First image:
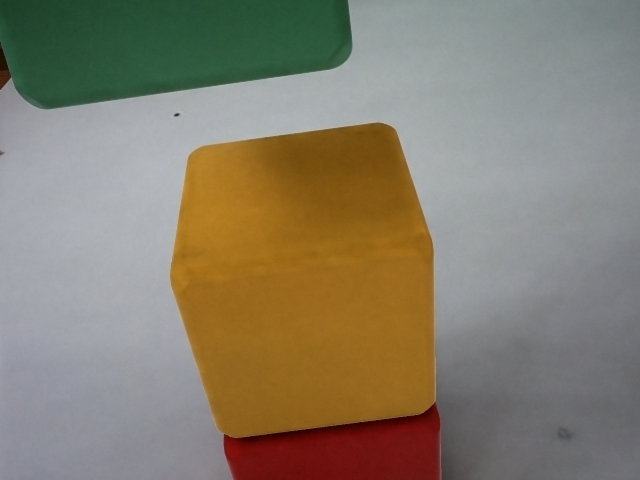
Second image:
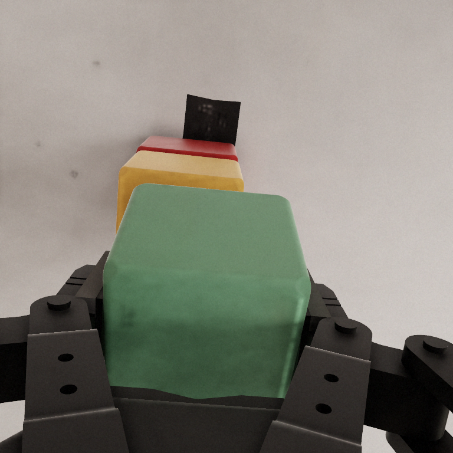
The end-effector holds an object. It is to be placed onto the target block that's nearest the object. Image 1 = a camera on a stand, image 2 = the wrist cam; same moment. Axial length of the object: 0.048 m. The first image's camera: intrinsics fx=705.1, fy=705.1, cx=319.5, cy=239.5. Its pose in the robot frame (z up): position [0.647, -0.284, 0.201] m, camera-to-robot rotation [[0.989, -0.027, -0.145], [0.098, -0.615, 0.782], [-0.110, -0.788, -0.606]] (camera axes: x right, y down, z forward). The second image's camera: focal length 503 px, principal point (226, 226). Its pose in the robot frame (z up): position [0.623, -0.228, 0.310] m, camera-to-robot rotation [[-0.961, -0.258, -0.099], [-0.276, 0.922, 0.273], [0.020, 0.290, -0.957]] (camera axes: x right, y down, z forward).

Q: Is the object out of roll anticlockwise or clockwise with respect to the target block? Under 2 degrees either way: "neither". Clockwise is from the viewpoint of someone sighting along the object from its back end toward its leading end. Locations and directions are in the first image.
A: neither
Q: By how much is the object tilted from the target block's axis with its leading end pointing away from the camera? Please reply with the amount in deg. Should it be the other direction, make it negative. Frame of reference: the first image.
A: -12
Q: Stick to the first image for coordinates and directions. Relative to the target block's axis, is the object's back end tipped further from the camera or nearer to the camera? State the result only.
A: Further
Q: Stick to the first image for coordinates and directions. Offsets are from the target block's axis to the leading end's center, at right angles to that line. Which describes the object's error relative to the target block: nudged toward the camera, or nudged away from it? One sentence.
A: It's nudged toward the camera.
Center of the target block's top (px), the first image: (294, 186)
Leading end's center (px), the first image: (203, 61)
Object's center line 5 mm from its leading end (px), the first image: (197, 31)
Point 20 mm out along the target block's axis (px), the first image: (280, 95)
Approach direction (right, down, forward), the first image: [0.11, 0.79, 0.61]
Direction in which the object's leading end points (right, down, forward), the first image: [0.13, 0.90, 0.42]
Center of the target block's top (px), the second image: (176, 234)
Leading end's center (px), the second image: (206, 252)
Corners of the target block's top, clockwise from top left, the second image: (118, 168), (244, 181), (230, 295), (112, 284)
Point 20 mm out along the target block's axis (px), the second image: (172, 251)
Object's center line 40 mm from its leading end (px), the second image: (202, 335)
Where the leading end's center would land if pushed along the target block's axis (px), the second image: (208, 226)
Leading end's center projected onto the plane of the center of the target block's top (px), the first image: (236, 206)
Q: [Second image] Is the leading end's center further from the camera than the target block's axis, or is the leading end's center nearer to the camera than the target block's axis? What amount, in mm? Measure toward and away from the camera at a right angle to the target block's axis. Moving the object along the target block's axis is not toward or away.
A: Nearer, 5.2 mm
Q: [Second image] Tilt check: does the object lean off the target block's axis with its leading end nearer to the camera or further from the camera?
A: Nearer
